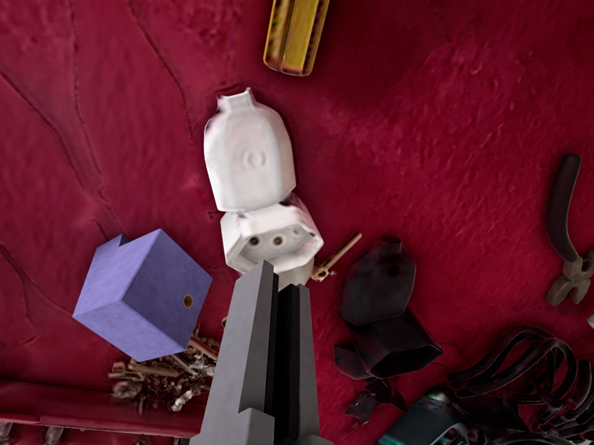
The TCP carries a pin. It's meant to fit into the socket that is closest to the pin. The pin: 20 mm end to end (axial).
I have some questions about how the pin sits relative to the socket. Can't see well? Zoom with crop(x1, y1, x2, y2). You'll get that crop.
crop(130, 240, 270, 380)
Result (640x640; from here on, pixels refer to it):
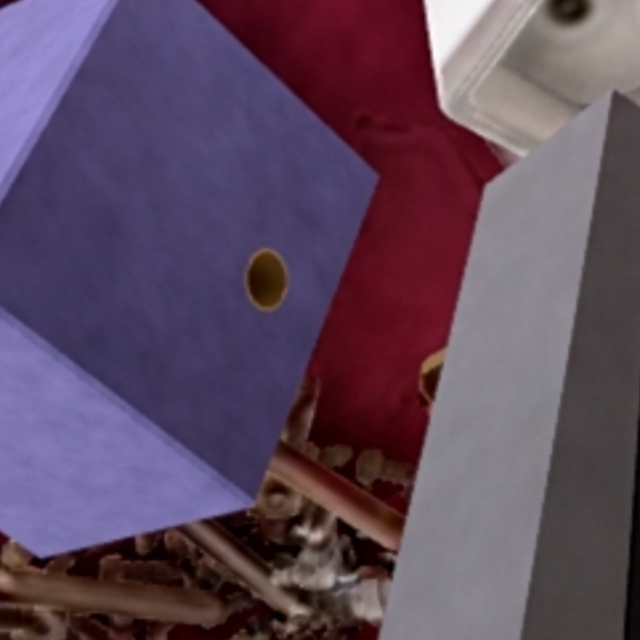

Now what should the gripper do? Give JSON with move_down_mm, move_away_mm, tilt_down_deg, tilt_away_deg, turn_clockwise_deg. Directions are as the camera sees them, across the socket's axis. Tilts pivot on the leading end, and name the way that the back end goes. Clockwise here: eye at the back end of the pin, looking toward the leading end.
{"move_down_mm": -11.2, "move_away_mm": 6.5, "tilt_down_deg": 11, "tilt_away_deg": 2, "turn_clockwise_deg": 0}

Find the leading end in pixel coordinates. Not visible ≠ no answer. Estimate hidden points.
(430,385)

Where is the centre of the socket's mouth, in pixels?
(267,279)

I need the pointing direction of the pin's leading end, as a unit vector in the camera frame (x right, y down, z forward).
[-0.75, 0.49, 0.43]

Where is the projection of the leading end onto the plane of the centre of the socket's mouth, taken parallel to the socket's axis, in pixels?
(241,435)
